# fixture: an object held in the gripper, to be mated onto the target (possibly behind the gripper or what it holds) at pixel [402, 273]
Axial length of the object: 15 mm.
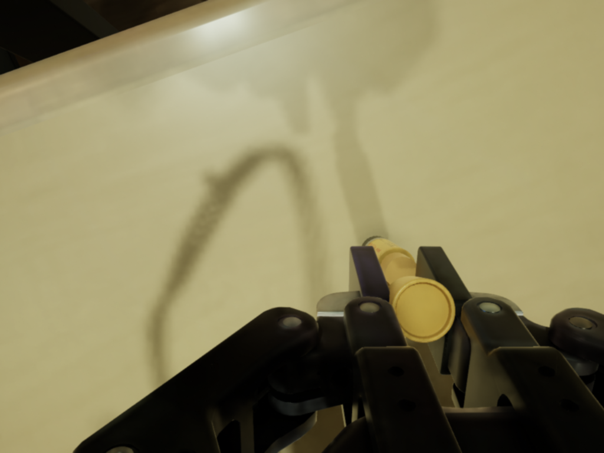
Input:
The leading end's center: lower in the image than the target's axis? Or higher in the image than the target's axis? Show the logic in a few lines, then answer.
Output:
Leading end at x=410, y=304, target at x=402, y=273
Gap along the axis ≈ 42.0 mm
Pushed straight on, it lands at x=385, y=278
Its miss has a component of 5.3 px down in the image
Scale that way ≈ 2.88 px/mm
Offset = 5.3 / 2.88 = 1.8 mm
Final answer: Lower
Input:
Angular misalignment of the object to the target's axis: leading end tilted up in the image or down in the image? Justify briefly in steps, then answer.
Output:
Leading end at x=410, y=304
10 mm back along its center line: x=418, y=308
If it were straight, that would be at x=418, y=313
The difference has a component of 4.9 px up in the image
At about 3.98 px/mm, that's 4.9 / 3.98 = 1.2 mm
Its tail end leans asin(1.2 / 10) = 7° that way, so its leading end points down in the image
Final answer: Down
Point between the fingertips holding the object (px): x=393, y=275
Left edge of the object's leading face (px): x=381, y=304
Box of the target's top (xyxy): [385, 256, 419, 290]
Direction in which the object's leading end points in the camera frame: [-0.01, 0.05, 1.00]
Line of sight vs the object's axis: 13°
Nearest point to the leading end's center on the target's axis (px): x=432, y=297
